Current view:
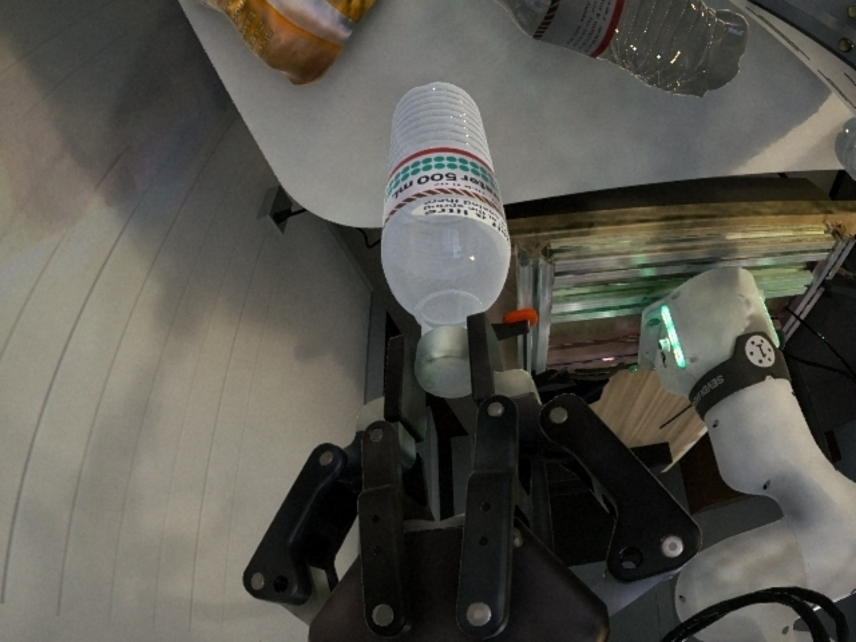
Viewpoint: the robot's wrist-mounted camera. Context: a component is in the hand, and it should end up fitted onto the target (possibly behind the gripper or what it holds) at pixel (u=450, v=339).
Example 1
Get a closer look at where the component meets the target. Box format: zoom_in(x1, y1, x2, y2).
zoom_in(380, 290, 520, 430)
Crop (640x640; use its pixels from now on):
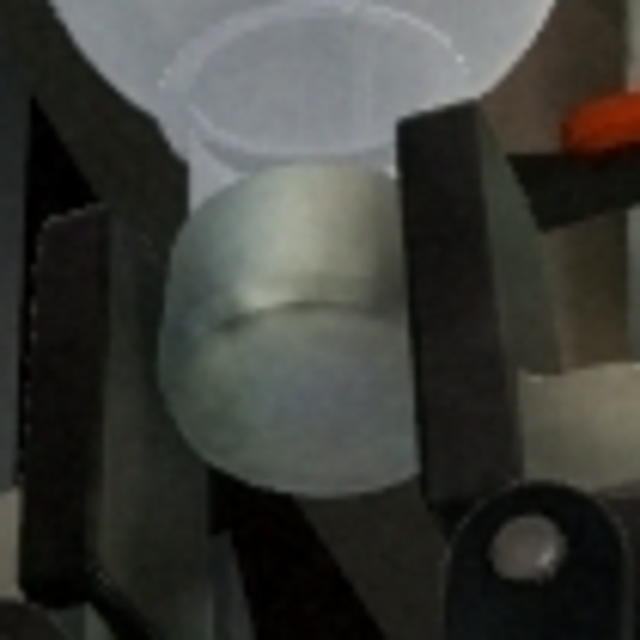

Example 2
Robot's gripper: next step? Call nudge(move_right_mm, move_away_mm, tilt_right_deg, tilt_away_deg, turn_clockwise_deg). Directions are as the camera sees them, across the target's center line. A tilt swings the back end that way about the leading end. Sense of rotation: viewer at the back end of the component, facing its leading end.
nudge(0.0, 5.7, 4, 13, 0)
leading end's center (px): (325, 279)
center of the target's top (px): (321, 225)
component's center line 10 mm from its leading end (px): (322, 366)
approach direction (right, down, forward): [-0.02, -0.81, 0.58]
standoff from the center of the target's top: 9.3 mm
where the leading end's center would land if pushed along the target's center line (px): (320, 189)
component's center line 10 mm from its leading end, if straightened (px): (330, 382)
